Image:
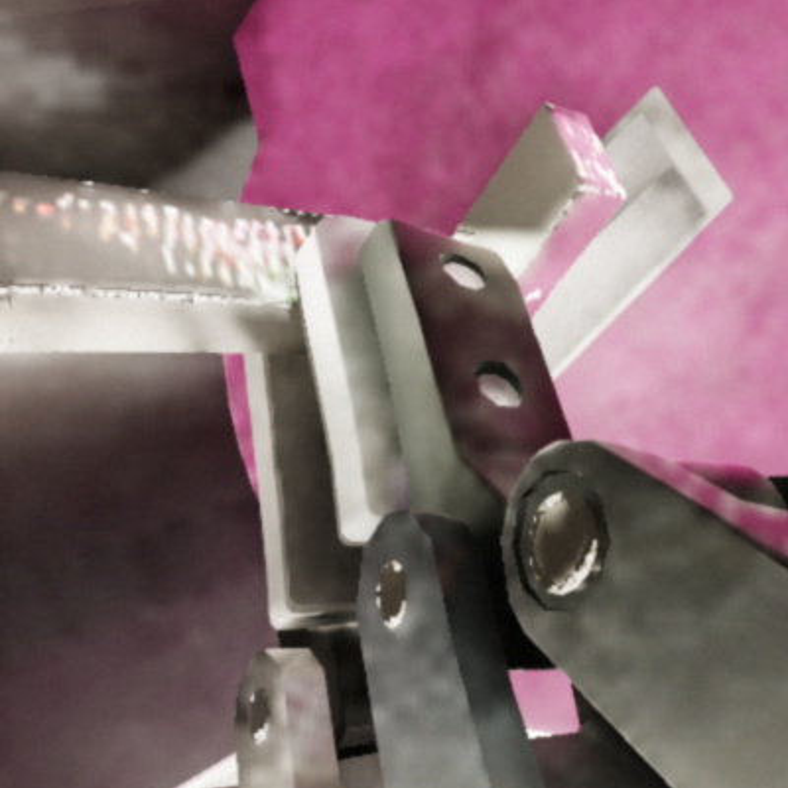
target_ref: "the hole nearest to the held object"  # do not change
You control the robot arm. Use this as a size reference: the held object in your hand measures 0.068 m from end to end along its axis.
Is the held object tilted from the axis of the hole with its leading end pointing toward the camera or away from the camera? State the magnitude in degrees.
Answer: Toward, 21°
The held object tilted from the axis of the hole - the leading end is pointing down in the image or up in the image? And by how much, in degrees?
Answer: Up, 2°
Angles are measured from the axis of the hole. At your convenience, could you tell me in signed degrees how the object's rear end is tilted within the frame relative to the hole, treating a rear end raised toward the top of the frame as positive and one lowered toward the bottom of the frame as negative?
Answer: -2°
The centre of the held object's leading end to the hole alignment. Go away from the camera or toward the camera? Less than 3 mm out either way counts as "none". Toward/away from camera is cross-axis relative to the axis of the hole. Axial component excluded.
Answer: none
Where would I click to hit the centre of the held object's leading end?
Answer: (493, 317)
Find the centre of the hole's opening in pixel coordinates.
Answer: (524, 318)
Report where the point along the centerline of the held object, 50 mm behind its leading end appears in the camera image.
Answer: (112, 299)
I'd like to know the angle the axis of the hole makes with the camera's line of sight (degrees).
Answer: 26°
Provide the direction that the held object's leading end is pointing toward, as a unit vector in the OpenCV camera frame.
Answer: [0.74, 0.00, 0.67]
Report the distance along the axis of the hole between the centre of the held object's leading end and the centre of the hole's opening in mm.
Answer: 9.5 mm
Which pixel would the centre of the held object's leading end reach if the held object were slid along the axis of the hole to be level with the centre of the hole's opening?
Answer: (522, 320)
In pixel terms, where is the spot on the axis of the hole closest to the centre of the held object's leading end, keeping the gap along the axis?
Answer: (494, 316)
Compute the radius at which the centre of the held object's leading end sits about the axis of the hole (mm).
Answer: 0.3 mm
